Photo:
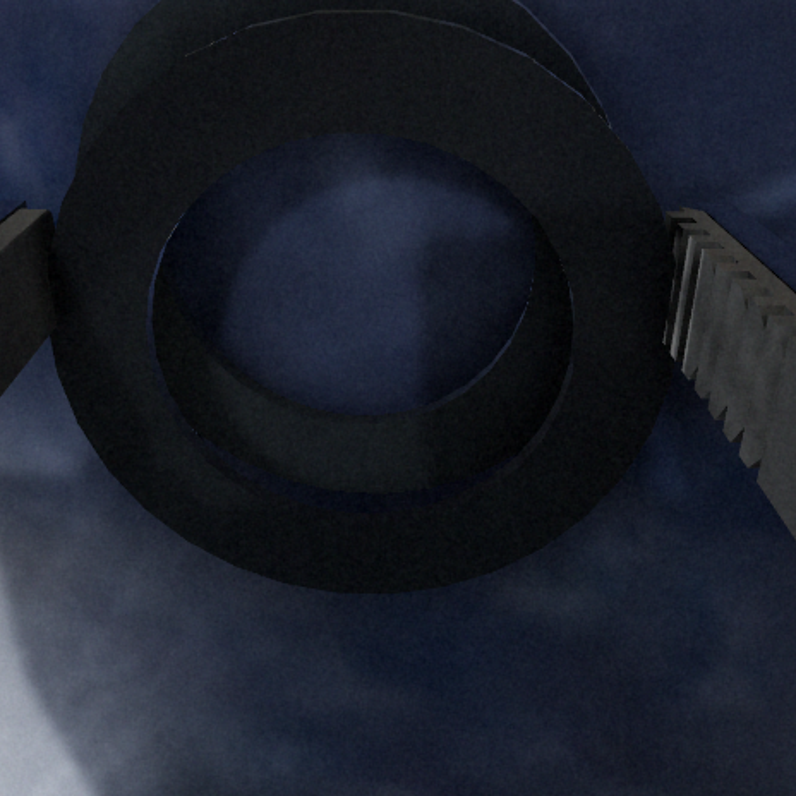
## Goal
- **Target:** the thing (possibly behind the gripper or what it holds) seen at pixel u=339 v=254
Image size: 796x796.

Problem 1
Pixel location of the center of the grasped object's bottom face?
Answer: (361, 340)
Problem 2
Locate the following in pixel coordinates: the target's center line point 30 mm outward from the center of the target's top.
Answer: (255, 365)
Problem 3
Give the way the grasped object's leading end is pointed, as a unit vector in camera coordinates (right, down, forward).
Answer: [0.04, -0.49, 0.87]
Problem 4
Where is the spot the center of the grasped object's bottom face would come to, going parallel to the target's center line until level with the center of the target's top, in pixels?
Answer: (382, 301)
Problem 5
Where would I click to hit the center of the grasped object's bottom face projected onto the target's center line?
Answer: (312, 289)
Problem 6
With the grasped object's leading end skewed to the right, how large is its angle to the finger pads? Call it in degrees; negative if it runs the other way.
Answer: +2
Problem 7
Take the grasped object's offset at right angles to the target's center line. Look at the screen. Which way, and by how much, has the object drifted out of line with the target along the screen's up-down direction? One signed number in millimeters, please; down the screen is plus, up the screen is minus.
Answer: +5.4 mm
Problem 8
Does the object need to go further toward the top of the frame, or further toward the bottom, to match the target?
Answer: Further toward the top
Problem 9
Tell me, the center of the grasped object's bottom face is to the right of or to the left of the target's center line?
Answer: Right
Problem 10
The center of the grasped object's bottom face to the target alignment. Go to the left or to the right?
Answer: Left
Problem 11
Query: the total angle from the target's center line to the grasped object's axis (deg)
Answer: 10
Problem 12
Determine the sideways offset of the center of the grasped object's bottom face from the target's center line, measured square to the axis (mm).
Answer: 7.4
